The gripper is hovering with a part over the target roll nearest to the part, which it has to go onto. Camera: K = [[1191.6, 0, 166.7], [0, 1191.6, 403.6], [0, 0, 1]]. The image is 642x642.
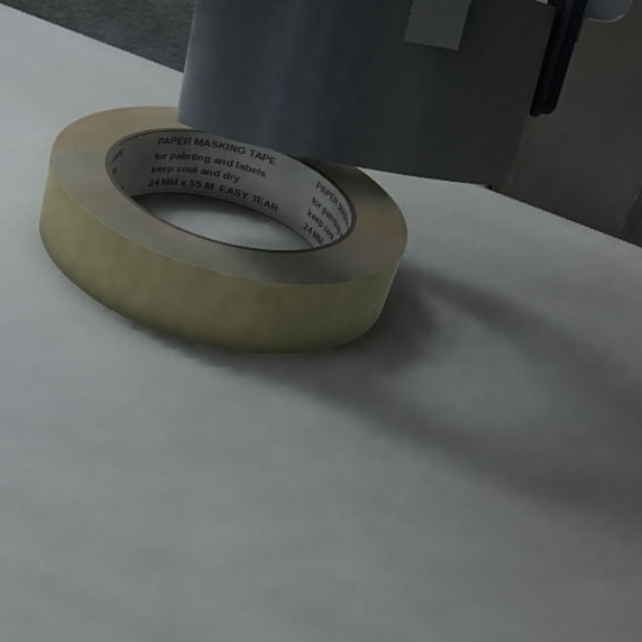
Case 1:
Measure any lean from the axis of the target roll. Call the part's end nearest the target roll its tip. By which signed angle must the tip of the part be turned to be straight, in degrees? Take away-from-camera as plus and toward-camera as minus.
+17.0°
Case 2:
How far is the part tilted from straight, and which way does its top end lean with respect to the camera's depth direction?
17.0 degrees, top end away from the camera
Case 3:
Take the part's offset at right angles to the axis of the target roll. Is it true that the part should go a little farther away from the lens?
Yes
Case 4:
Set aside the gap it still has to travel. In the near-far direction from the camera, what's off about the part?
It's too near the camera.
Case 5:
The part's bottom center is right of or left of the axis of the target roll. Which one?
Right
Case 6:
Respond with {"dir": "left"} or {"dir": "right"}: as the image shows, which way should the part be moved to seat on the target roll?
{"dir": "left"}
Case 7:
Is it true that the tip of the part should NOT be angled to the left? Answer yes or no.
no
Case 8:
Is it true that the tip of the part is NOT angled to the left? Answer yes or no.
yes
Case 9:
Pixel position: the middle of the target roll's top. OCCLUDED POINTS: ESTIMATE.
(231, 185)
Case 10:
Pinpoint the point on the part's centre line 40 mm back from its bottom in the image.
(371, 11)
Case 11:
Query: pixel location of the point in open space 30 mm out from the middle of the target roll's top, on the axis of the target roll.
(256, 96)
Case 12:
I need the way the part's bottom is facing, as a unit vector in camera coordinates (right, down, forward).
[-0.17, 0.94, 0.31]
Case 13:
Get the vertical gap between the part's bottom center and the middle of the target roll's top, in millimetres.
23.3 mm
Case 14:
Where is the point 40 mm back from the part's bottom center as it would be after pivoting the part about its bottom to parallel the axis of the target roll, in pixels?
(383, 19)
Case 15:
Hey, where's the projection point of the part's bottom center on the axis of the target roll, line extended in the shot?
(250, 117)
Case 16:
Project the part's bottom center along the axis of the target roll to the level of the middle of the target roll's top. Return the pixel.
(319, 216)
